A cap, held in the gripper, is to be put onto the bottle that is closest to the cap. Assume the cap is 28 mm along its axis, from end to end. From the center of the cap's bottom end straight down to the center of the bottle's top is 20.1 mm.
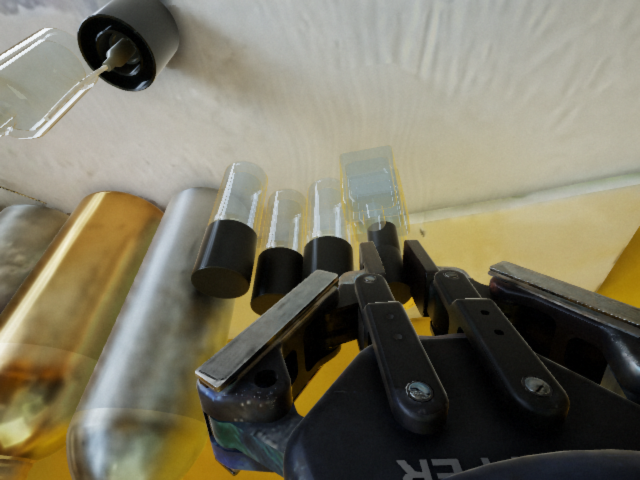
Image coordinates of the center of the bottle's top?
(374, 223)
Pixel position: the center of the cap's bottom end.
(383, 258)
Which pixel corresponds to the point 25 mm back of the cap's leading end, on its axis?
(392, 292)
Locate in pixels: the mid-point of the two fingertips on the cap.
(387, 258)
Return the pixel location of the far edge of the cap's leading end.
(385, 270)
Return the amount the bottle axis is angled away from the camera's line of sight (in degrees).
47.1 degrees
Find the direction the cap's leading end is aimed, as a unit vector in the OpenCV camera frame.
[-0.02, -0.62, 0.78]
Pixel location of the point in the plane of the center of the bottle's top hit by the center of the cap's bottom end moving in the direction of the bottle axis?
(379, 231)
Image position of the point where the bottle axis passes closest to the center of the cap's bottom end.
(378, 251)
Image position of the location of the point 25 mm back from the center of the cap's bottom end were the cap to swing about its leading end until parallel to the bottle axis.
(388, 297)
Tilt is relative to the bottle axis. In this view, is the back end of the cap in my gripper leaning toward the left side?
No
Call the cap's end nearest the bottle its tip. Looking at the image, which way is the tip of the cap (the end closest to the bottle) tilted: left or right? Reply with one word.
left
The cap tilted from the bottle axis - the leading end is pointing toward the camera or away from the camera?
away
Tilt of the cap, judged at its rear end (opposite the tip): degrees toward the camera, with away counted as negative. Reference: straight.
10.0°
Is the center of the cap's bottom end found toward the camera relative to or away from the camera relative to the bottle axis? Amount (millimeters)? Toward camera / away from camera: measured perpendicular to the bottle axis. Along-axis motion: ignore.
away, 6.8 mm
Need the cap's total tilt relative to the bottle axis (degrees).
10.9 degrees
